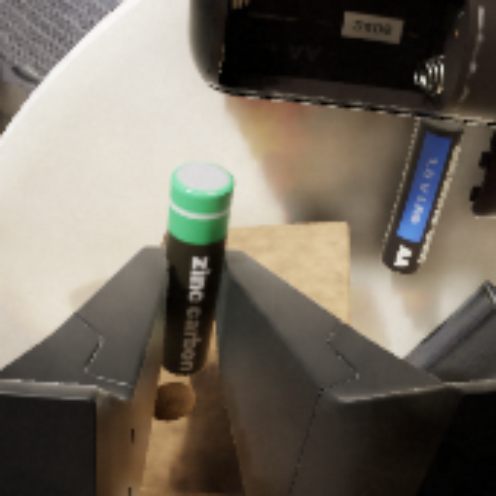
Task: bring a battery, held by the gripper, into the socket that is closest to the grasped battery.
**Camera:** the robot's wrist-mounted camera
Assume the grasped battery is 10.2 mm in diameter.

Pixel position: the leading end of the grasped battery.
[181, 361]
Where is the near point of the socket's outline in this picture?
[175, 420]
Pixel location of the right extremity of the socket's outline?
[195, 394]
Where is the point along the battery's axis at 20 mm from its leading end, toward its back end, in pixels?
[190, 290]
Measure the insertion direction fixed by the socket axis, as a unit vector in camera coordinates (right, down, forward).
[0.22, 0.83, 0.51]
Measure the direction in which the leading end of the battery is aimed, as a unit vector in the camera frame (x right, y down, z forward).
[-0.03, 0.83, 0.55]
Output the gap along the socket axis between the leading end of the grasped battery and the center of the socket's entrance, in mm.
13
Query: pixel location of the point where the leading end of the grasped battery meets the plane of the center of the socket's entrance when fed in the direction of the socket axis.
[192, 399]
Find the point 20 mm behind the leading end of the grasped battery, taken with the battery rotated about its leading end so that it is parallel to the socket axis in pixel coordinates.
[162, 289]
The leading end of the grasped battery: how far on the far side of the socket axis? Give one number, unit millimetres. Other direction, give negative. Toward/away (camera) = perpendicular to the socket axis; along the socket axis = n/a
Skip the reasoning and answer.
-1
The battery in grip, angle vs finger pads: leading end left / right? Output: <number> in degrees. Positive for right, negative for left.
0
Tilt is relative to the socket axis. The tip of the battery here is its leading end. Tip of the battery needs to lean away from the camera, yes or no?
No
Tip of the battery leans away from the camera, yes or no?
Yes
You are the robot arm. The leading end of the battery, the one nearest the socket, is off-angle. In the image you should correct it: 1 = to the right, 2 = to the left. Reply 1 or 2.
1
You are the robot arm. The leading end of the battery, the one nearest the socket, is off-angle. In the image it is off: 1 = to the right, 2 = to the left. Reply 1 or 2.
2
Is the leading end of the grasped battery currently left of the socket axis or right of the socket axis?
Right
